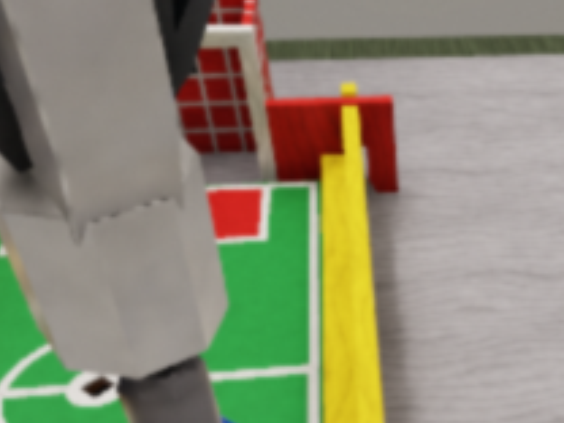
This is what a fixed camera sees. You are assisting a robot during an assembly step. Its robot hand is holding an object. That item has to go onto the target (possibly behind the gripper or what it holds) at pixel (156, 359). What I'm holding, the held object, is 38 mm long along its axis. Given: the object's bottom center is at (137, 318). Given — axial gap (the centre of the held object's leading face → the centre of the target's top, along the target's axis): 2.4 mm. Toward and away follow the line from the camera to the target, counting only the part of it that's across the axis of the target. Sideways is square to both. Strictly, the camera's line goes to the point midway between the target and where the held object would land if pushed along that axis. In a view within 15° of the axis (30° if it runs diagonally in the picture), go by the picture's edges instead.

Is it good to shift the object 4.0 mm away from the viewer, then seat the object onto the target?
No. That move goes the wrong way. Tilt the object's back end 5.3 degrees away from the viewer, pivoting on its bottom. Shift the object 4.0 mm toward the viewer. Then slide it straight on.
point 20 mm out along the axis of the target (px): (96, 174)
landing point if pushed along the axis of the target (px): (143, 337)
